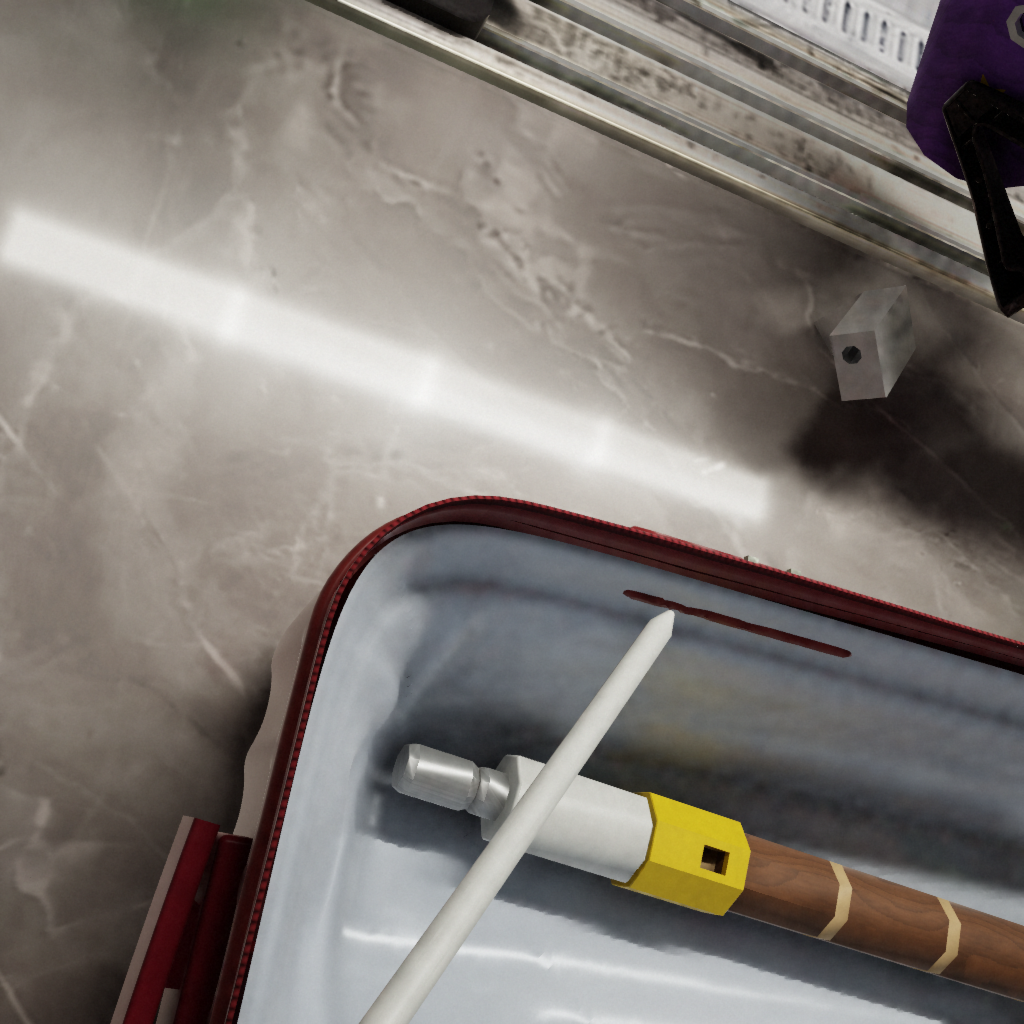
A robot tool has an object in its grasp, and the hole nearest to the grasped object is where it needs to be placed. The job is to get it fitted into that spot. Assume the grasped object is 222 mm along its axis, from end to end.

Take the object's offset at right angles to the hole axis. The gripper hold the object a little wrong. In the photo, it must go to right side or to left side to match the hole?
Left side
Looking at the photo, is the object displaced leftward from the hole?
No
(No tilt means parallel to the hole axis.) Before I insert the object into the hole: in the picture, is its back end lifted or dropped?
Lifted
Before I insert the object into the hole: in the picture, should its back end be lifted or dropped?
Dropped
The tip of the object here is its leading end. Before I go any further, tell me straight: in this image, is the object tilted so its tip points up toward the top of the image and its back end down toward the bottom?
No
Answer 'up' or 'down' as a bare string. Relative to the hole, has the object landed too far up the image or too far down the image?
up
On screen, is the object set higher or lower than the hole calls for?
higher
